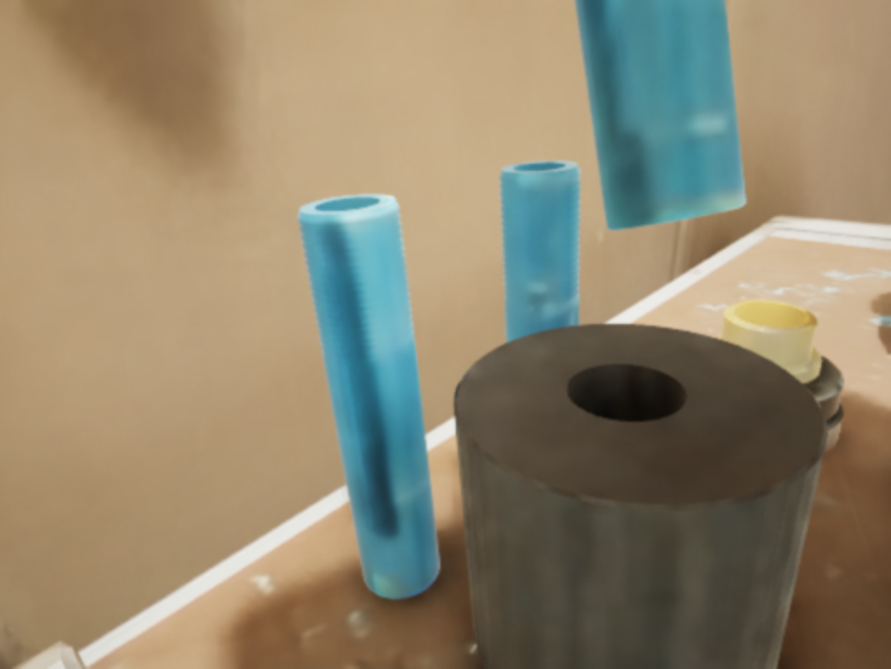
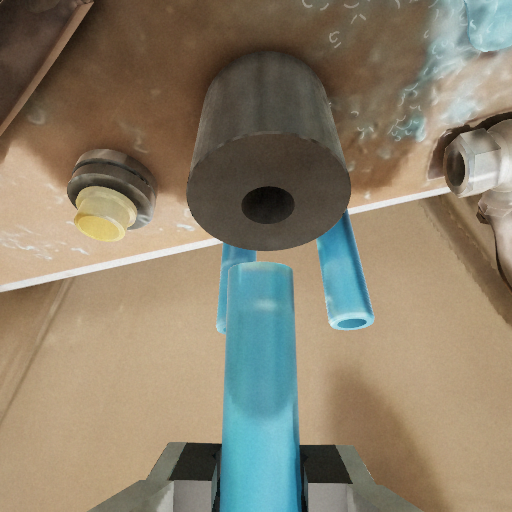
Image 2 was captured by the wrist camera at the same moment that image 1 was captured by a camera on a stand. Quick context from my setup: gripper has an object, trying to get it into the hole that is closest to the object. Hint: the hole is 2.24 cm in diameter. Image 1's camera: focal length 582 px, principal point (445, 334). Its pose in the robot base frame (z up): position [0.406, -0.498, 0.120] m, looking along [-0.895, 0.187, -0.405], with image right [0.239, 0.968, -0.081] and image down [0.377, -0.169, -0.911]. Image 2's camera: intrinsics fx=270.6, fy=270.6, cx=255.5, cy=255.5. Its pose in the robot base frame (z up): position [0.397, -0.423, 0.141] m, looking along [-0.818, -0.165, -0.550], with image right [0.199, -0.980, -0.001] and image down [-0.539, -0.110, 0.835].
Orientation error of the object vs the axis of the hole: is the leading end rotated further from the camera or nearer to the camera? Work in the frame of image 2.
nearer

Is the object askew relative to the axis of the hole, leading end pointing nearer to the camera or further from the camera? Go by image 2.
nearer

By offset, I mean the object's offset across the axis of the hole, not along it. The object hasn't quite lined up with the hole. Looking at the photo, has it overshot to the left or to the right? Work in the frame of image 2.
It has overshot to the left.

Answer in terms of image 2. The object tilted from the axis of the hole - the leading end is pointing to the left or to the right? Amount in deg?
right, 1°

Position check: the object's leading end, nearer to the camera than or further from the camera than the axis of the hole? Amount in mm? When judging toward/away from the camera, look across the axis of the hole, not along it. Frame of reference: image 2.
nearer, 6 mm

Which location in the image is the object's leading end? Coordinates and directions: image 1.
(673, 218)

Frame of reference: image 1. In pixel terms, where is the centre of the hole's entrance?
(624, 390)

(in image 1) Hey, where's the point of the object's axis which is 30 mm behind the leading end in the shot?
(650, 27)

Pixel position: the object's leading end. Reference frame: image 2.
(260, 270)

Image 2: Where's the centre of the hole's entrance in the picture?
(267, 206)

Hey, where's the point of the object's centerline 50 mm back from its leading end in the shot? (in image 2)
(260, 445)

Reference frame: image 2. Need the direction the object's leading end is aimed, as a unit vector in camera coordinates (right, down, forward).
[0.01, -0.95, 0.31]

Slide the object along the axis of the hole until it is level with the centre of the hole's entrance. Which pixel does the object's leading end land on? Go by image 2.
(259, 196)

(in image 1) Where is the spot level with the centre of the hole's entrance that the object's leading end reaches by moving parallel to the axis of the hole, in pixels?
(659, 397)
